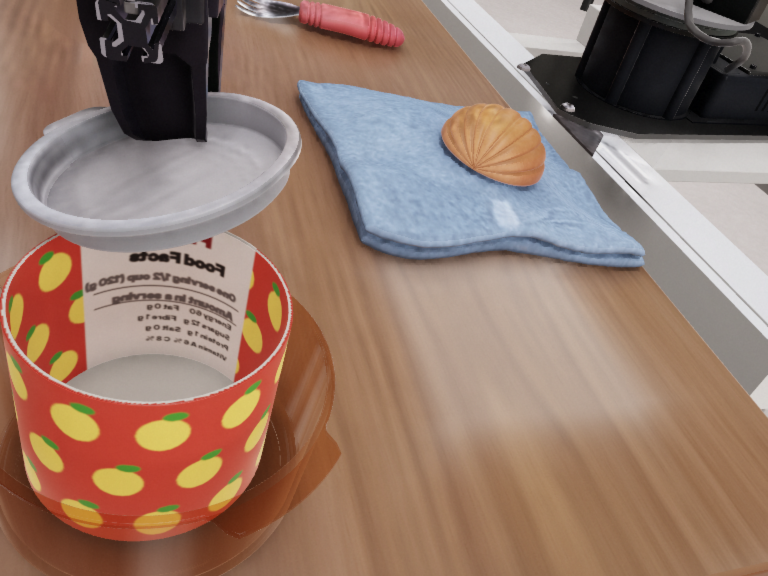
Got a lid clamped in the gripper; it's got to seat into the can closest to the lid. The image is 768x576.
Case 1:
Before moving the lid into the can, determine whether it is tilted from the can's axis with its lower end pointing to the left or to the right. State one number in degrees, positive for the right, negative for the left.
17

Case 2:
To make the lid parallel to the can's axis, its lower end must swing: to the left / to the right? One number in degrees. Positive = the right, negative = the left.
-17

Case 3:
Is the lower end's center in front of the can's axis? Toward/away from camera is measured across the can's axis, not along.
no

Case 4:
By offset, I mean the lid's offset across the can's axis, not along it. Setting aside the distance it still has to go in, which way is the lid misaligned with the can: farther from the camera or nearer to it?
Farther

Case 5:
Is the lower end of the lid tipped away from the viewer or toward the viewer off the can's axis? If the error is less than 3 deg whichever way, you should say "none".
toward

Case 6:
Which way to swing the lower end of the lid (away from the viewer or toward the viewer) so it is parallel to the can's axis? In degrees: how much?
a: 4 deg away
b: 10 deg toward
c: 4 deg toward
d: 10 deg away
a
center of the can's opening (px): (157, 296)
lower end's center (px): (171, 182)
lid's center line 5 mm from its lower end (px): (166, 164)
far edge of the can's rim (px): (162, 216)
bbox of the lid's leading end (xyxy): [45, 128, 290, 253]
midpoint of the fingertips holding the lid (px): (178, 126)
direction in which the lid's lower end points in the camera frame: [0.04, 0.76, 0.65]
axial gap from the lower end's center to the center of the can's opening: 10.9 mm
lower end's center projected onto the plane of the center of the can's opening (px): (169, 217)
